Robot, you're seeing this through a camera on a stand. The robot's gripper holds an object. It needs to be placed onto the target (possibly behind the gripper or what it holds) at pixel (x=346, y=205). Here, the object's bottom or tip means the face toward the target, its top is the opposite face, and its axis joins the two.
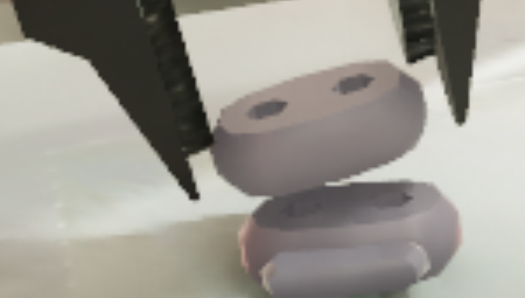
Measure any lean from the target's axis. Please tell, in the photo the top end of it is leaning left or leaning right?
left
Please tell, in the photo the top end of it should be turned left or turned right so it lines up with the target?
right
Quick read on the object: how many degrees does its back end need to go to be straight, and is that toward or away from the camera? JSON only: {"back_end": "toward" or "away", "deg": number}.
{"back_end": "away", "deg": 3}
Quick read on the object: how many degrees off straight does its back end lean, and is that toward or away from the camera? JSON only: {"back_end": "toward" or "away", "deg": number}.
{"back_end": "toward", "deg": 3}
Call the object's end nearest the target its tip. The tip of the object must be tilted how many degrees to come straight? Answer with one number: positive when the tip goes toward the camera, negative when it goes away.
+3°
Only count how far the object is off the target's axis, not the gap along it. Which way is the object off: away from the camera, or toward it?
away
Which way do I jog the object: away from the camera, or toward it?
toward
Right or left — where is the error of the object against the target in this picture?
Left
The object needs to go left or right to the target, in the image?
Right
